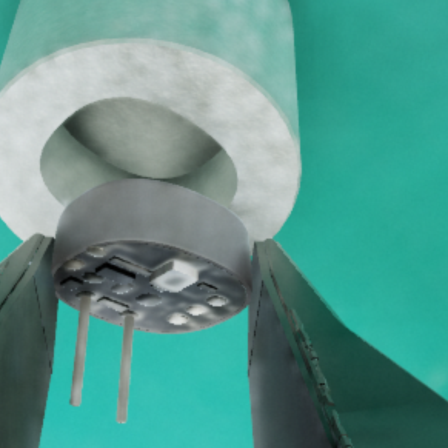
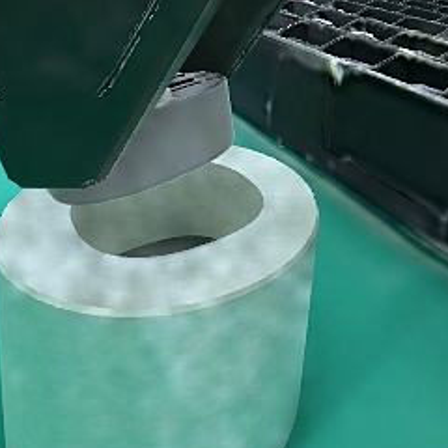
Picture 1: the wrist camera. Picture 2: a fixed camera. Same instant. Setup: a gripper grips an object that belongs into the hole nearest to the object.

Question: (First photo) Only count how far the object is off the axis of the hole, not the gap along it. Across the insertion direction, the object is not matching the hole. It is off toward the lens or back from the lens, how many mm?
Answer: Back from the lens, 2.6 mm.
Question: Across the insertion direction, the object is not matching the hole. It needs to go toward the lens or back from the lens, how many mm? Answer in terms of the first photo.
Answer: Toward the lens, 2.6 mm.
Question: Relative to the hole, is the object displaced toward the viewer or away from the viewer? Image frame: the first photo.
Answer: Away from the viewer
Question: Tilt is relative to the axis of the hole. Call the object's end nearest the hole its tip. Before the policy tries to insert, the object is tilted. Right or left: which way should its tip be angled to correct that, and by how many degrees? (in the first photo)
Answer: Right, 1.8 degrees
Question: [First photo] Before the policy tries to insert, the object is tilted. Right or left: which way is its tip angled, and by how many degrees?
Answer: Left, 1.8 degrees
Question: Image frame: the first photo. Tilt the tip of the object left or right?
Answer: Right
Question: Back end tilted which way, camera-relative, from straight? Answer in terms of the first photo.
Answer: Away from the camera.
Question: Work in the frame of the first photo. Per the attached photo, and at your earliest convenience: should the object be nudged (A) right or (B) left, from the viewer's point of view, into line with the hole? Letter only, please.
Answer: B
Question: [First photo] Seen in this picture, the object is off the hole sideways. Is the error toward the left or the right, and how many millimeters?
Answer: Toward the right, 3.0 mm
